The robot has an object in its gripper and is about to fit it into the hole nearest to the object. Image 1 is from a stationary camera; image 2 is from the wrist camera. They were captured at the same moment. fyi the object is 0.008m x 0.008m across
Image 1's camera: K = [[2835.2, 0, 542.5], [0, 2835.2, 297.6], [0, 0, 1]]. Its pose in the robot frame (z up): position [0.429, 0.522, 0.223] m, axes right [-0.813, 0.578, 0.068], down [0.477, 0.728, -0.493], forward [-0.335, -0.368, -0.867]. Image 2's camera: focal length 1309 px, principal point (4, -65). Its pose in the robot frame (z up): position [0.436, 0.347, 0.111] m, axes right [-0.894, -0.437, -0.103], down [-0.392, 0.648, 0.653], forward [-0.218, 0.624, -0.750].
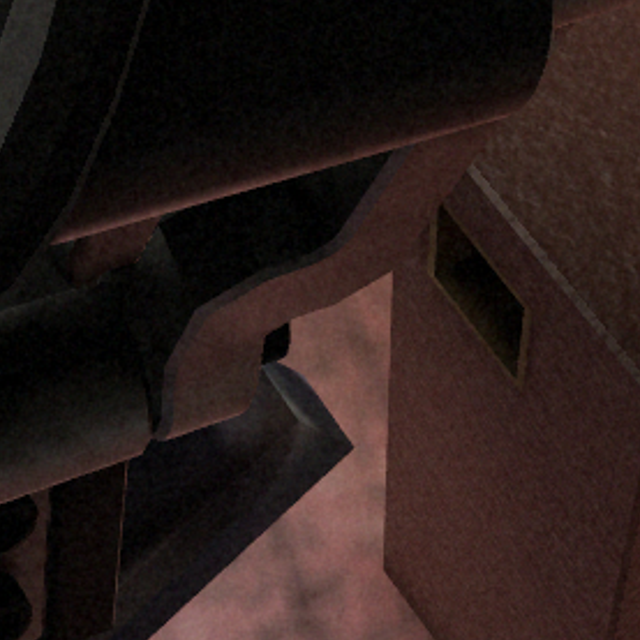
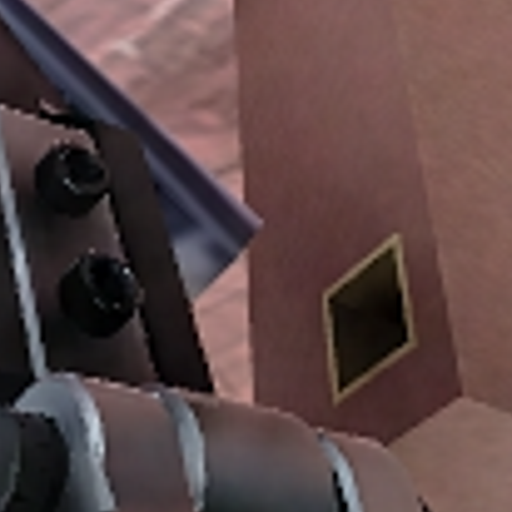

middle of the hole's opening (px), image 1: (477, 291)
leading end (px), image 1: (301, 396)
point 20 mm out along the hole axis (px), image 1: (256, 419)
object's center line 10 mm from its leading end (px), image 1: (207, 485)
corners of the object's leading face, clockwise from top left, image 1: (247, 344), (304, 373), (354, 447), (298, 420)
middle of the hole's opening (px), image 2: (366, 317)
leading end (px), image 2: (226, 265)
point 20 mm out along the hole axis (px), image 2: (194, 250)
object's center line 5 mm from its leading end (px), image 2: (188, 228)
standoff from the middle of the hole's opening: 16 mm
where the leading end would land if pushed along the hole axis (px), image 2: (364, 319)
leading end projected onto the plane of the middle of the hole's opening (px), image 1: (479, 293)
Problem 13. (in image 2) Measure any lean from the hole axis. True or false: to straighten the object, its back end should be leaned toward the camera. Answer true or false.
true
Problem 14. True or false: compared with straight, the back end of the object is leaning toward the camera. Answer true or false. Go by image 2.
false
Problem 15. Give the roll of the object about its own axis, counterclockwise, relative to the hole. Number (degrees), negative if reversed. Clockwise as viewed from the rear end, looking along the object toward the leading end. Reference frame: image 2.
9.0
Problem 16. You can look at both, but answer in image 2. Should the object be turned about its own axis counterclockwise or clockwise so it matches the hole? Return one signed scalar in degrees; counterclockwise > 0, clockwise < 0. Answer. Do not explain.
-9.0
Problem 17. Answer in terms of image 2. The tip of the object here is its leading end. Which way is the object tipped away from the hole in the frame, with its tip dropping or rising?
dropping
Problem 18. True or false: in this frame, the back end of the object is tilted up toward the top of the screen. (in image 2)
True
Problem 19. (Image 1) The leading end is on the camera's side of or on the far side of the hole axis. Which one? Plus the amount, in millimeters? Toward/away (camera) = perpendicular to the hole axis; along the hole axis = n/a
0 mm
